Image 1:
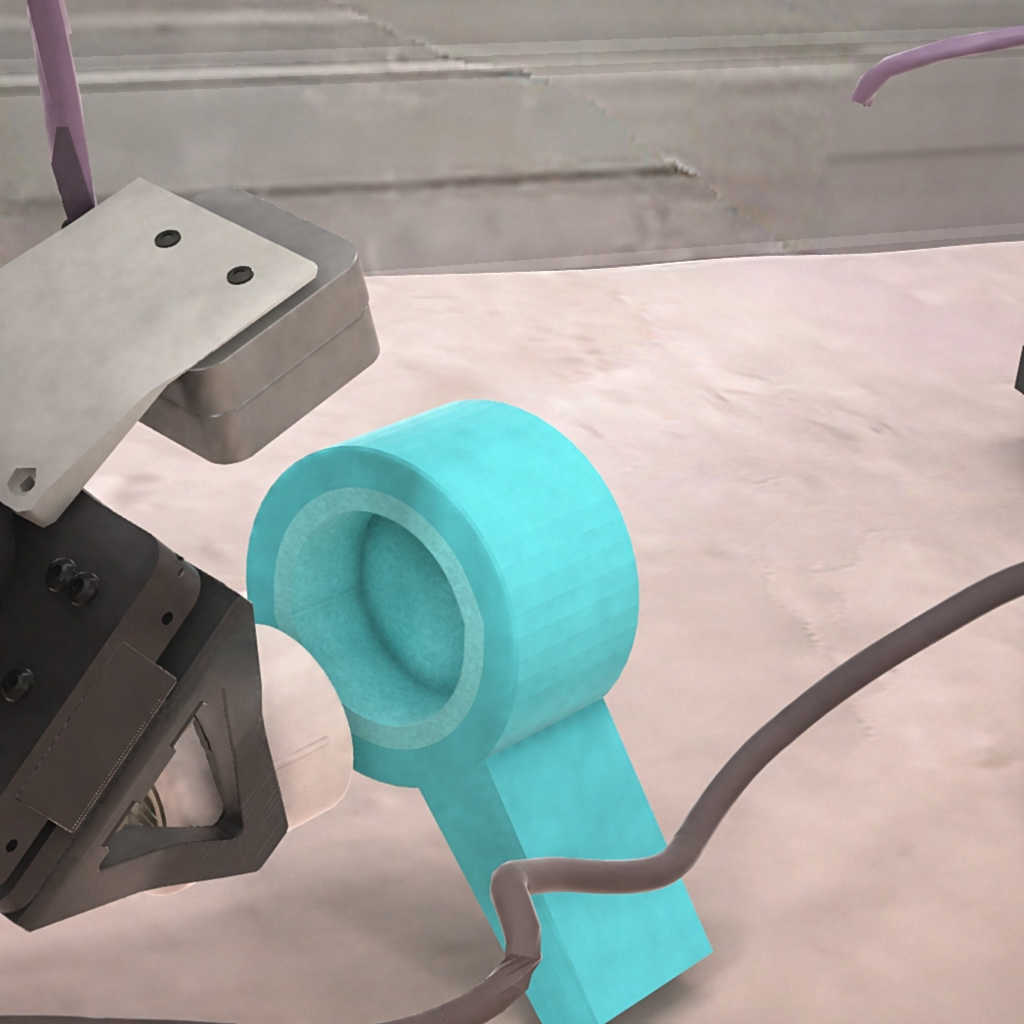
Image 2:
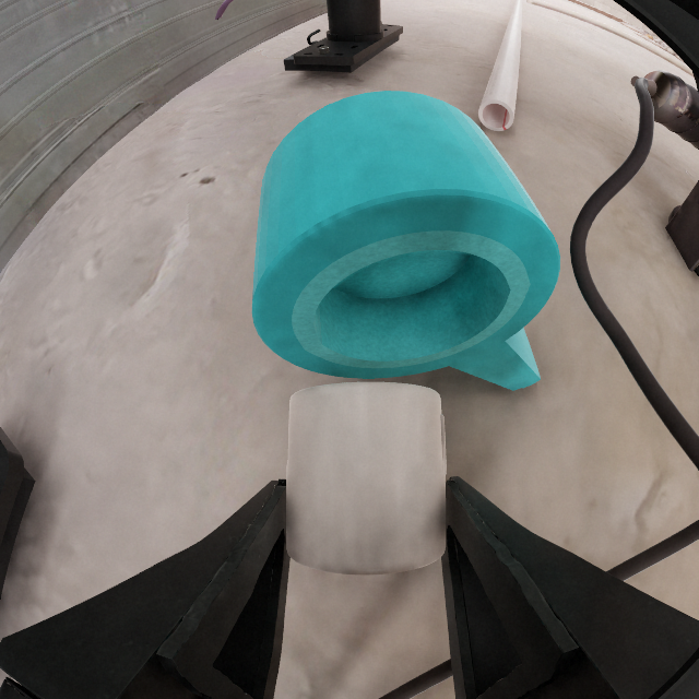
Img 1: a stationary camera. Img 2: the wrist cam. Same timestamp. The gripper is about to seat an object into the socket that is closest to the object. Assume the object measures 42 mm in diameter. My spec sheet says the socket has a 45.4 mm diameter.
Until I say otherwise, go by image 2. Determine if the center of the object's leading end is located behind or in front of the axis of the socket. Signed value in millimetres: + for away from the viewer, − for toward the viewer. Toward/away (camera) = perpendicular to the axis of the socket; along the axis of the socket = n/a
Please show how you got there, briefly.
Image 2: leading end at [365, 398], socket at [413, 318]
Image 1: leading end at [287, 716], socket at [376, 619]
Let g be the gap along the axis, d the offset away from image 2's camera, and s the offset to the right in image 2
s ≈ -15.5 mm
In image 2 it looks 18.6 mm out along the axis: 0.87 g + 0.5 d + 0.06 s = 18.6
In image 1 it looks 10.9 mm across the axis (down is positive): 0.85 d + 0.53 s = 10.9
Solving: g = 9.5 mm, d = 22.5 mm
=> 22.5
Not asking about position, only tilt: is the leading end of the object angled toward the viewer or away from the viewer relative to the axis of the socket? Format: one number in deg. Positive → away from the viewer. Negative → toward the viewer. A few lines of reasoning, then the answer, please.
If it were straight, the object would be seen about 72° from end-on
It's seen about 79° from end-on
Its rear end leans 79 - 72 = 7° away from the viewer, so its leading end points toward the viewer
=> -7
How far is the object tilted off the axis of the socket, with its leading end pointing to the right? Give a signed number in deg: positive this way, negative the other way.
7
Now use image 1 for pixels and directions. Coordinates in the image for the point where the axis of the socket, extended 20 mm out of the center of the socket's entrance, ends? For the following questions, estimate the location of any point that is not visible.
[310, 648]
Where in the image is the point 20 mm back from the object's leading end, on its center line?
[212, 754]
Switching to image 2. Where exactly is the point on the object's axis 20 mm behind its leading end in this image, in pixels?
[365, 470]
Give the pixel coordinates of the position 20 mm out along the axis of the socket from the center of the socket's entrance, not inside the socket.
[431, 400]
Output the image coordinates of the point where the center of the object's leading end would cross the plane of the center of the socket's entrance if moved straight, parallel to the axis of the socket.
[361, 367]
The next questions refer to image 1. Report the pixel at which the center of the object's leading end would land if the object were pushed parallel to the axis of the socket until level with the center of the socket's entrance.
[317, 702]
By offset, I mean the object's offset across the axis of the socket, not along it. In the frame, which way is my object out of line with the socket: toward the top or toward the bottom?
bottom
